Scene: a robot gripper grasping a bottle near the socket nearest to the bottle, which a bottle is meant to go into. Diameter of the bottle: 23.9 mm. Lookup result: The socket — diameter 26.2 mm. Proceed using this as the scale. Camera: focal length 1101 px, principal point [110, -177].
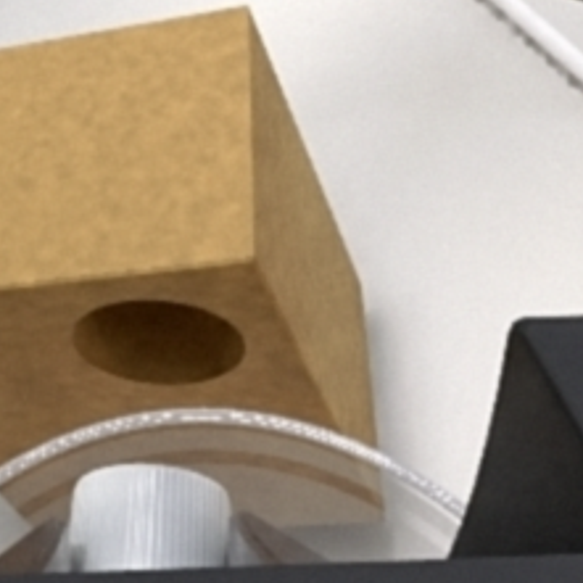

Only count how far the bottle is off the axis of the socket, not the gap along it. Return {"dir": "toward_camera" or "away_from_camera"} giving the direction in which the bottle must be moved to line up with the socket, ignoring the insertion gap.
{"dir": "away_from_camera"}
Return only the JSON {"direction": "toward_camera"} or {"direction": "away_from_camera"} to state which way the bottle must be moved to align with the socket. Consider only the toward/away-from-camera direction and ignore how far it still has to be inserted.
{"direction": "away_from_camera"}
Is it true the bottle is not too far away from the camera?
Yes
